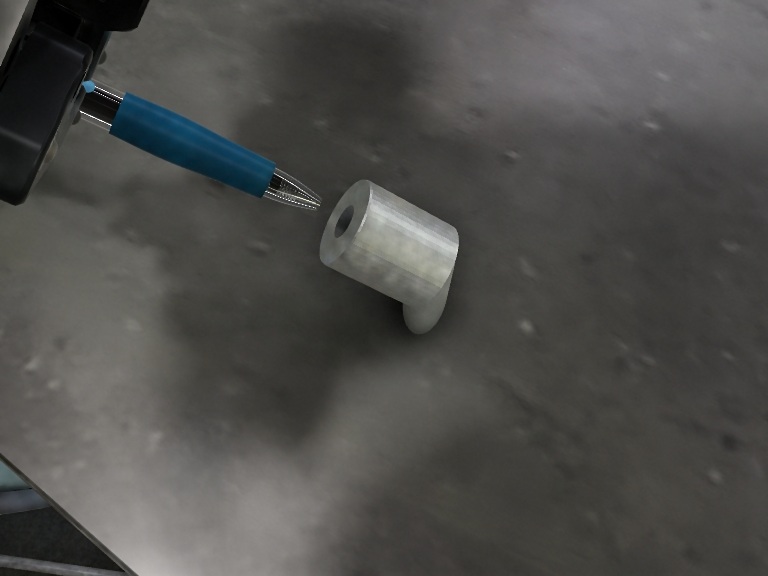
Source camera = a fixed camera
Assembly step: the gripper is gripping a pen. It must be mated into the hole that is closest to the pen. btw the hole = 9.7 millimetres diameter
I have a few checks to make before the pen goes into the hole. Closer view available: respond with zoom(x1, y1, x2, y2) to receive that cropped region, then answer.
zoom(240, 120, 430, 310)
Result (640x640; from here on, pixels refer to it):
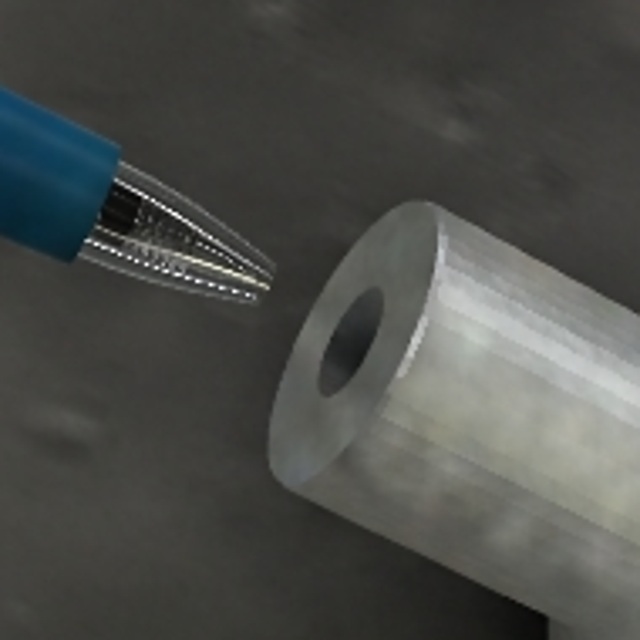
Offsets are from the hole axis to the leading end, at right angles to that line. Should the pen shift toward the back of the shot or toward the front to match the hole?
Toward the back
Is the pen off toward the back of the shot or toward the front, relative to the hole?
Toward the front
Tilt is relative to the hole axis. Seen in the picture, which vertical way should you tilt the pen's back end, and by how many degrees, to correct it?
Up, 3°
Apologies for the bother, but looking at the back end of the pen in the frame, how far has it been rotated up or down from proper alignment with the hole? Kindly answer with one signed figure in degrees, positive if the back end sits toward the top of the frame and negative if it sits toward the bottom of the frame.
-3°
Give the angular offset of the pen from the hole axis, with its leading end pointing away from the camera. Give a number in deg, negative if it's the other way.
-6
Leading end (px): (265, 284)
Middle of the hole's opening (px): (350, 341)
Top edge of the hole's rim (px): (378, 287)
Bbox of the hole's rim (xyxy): [317, 286, 384, 397]
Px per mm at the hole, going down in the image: 12.6
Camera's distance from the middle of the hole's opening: 23.5 cm
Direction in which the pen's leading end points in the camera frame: [0.88, 0.38, 0.30]
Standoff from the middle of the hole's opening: 0.0091 m
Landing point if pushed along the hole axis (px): (364, 335)
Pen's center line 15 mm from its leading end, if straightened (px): (95, 196)
